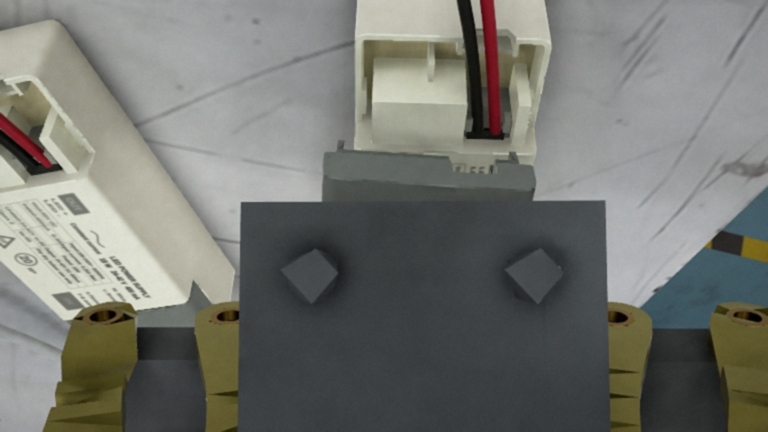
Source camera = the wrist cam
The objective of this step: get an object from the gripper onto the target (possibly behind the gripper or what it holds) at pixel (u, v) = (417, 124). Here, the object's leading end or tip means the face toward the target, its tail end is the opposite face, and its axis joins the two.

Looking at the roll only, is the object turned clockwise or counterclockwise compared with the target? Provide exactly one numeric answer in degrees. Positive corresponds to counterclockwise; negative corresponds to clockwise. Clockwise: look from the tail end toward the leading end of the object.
-3

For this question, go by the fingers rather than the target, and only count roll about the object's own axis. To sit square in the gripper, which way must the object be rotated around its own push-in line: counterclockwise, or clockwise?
It must be rotated counterclockwise, by 5 degrees.

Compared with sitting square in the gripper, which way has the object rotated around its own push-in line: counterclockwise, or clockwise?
It has rotated clockwise, by 5 degrees.

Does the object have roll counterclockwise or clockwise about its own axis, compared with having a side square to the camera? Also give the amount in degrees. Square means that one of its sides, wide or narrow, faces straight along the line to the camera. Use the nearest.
6° clockwise

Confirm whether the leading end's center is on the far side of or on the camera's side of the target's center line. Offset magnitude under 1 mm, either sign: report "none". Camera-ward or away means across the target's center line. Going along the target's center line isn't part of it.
Far side

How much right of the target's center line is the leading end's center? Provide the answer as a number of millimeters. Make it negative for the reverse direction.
1

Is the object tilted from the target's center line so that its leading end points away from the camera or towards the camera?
Away

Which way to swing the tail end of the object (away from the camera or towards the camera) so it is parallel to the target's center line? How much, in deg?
11° away
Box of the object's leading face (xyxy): [335, 137, 515, 231]
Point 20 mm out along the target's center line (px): (418, 196)
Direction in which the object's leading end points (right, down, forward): [0.02, -0.64, 0.77]
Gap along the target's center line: 12 mm
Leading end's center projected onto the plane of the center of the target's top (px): (421, 143)
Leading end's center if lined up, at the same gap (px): (418, 167)
